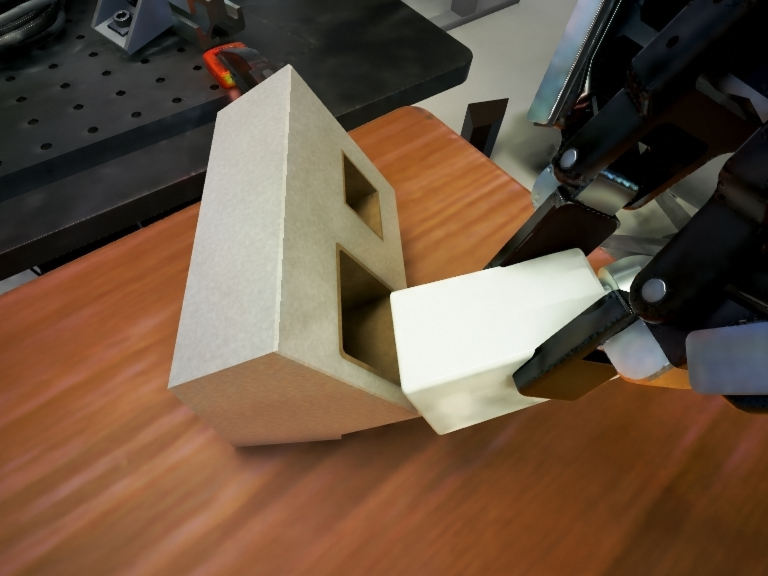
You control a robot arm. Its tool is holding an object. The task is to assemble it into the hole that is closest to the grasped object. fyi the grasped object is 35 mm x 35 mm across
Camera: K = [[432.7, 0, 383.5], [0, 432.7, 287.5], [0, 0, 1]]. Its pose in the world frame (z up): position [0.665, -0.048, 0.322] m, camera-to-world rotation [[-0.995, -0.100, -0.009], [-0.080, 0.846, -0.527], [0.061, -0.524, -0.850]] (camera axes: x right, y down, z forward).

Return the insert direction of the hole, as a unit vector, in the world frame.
[0.82, 0.13, -0.56]
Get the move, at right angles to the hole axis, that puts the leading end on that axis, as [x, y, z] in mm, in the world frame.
[6.9, -15.9, 6.3]
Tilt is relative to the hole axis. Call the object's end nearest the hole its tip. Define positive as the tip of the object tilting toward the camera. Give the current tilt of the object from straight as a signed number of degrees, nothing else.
10
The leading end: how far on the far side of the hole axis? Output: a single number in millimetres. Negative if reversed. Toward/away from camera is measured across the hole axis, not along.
-1
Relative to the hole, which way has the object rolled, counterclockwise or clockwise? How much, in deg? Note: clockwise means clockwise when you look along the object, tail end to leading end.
Clockwise, 8°
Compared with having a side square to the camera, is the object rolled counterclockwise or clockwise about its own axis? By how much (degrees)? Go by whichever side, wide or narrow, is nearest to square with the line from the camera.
Clockwise, 31°
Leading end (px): (413, 365)
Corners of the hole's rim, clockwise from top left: (339, 247), (393, 293), (403, 383), (342, 352)
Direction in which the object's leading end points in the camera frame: [-0.92, 0.31, 0.23]
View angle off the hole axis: 64°
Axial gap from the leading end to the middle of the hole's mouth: 9 mm
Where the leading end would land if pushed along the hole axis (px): (388, 372)
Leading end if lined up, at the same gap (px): (396, 309)
